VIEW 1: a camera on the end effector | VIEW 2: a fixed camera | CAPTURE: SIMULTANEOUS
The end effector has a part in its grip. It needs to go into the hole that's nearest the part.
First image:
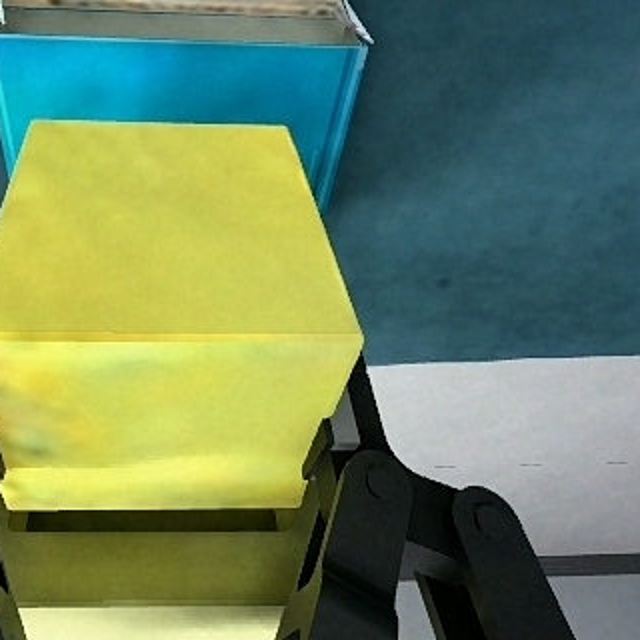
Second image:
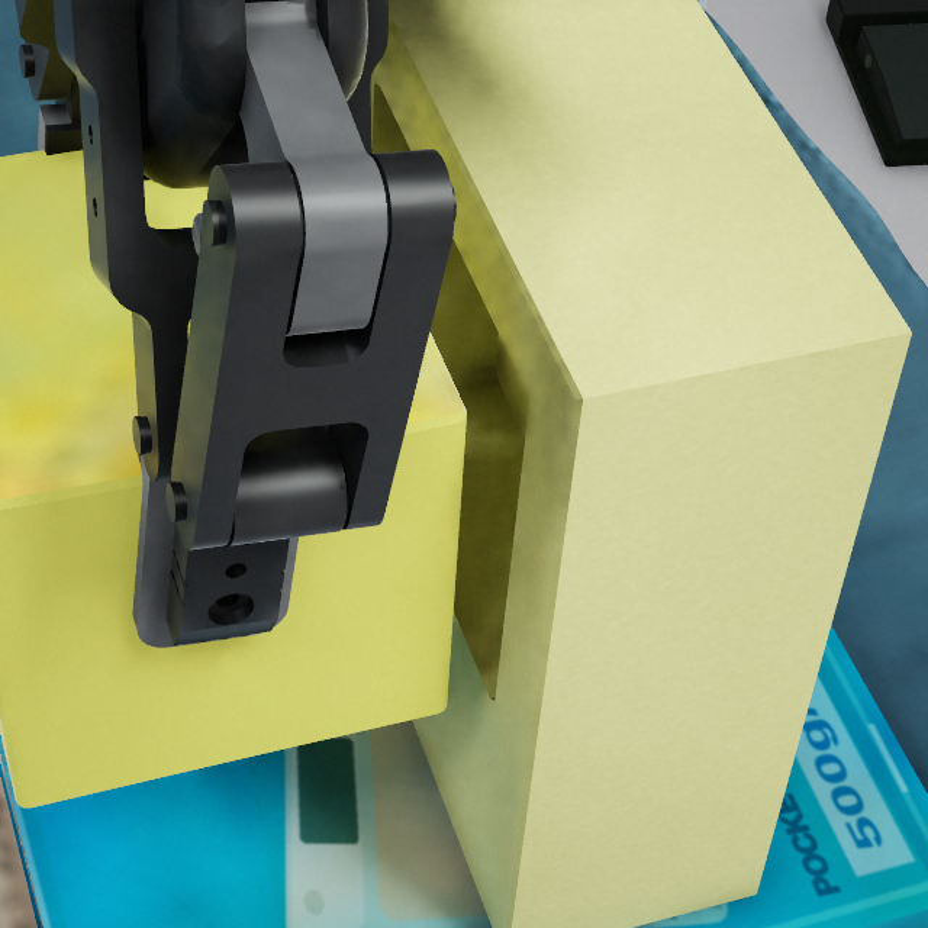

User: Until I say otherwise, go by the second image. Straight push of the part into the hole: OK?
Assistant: Yes. It's lined up and straight, so slide it straight in.
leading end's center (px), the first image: [155, 381]
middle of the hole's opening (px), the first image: [156, 395]
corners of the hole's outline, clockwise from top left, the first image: [53, 297], [260, 301], [297, 531], [5, 532]
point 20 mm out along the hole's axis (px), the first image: [157, 358]
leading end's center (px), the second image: [393, 406]
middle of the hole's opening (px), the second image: [435, 395]
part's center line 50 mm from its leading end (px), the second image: [82, 472]
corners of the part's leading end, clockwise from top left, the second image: [328, 93], [470, 410], [456, 714], [333, 402]
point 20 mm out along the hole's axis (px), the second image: [314, 419]
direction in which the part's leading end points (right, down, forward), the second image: [0.95, -0.21, 0.23]
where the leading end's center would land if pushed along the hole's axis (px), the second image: [435, 398]
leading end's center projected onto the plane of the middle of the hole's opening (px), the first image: [155, 394]
